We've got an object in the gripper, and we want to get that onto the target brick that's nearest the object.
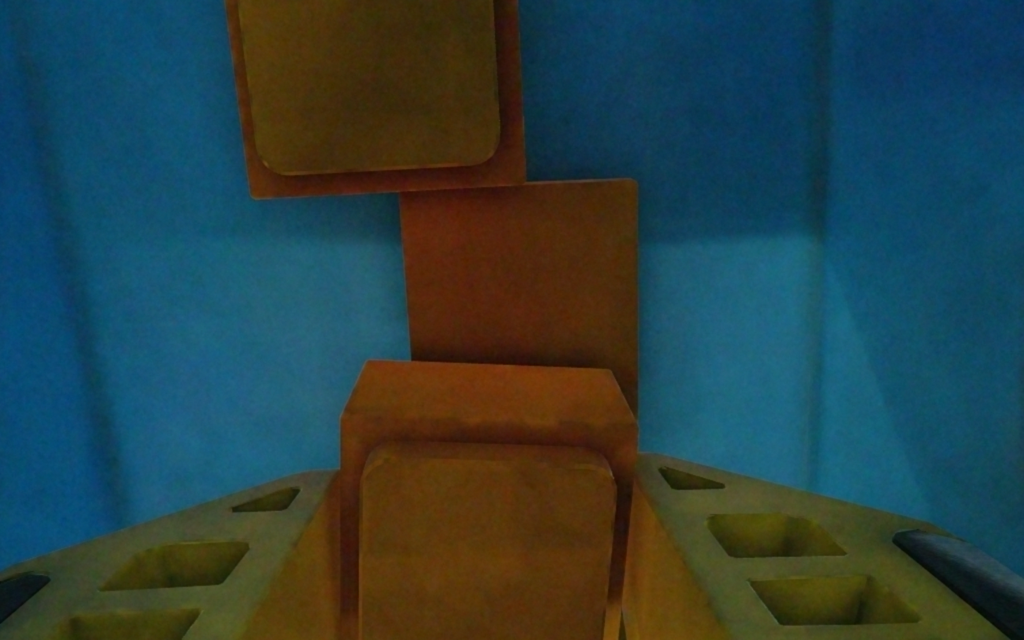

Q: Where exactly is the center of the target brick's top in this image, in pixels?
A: (526, 411)

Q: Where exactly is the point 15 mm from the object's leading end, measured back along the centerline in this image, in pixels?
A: (484, 534)

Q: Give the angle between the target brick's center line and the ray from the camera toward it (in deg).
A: 21

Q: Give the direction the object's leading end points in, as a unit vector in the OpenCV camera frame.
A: [-0.04, -0.25, 0.97]

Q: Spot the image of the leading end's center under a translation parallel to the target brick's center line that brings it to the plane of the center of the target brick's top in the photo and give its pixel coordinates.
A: (485, 451)

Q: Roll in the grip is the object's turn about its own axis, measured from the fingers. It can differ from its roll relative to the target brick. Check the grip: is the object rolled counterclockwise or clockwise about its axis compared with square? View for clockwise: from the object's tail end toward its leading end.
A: Clockwise

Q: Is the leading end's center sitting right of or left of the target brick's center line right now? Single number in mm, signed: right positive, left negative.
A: -6.0

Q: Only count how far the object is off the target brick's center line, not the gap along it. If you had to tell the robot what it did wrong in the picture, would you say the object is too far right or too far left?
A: I'd say it's too far left.

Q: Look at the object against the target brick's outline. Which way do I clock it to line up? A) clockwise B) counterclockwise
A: B

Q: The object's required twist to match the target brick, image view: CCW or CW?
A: CCW

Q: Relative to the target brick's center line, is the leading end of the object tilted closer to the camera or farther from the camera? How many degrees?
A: 0°

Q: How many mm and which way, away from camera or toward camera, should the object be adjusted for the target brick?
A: 6.0 mm toward the camera.

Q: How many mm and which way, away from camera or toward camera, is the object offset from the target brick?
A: 6.0 mm away from the camera.

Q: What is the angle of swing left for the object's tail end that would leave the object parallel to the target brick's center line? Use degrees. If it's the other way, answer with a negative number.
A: 1

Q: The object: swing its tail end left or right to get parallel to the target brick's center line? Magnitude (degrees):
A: 1° left
